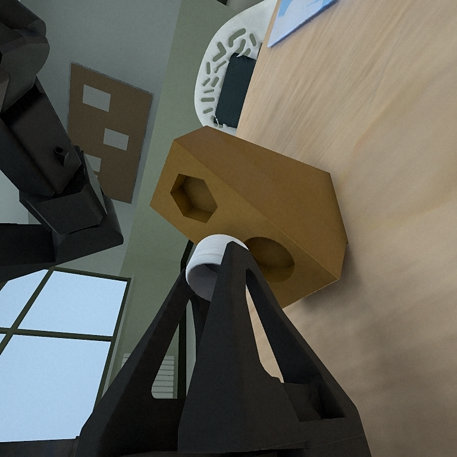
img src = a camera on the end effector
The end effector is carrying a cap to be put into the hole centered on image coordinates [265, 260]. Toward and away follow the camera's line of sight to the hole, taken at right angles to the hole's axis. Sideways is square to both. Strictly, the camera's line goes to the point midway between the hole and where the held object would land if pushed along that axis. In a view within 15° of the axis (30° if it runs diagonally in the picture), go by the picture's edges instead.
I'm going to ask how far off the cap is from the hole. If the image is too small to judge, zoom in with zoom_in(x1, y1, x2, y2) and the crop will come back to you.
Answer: zoom_in(130, 130, 330, 330)
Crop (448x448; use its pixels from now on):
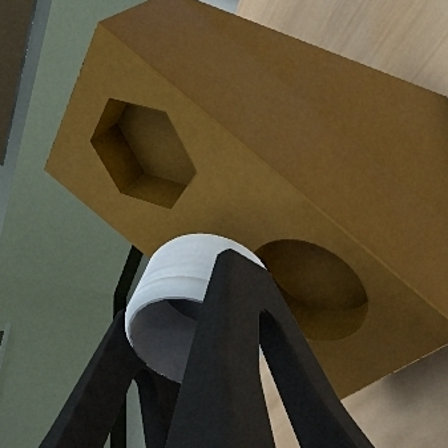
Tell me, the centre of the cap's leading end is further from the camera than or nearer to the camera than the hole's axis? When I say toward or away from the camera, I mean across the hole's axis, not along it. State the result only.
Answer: nearer
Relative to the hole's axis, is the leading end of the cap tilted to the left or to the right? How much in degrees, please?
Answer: left, 14°
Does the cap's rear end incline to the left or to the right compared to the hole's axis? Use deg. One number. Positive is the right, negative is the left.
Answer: 14
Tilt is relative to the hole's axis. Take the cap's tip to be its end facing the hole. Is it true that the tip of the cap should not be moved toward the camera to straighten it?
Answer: No
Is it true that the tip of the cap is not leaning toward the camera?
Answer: Yes
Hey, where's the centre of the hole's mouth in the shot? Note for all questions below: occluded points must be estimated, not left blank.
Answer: (303, 292)
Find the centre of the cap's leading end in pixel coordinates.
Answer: (211, 281)
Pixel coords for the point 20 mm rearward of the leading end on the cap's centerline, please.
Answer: (191, 339)
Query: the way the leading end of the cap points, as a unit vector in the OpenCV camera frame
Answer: [0.21, -0.57, 0.80]
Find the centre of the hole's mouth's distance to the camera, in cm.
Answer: 15.0 cm
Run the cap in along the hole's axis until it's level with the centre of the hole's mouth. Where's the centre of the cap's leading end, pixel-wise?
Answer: (238, 245)
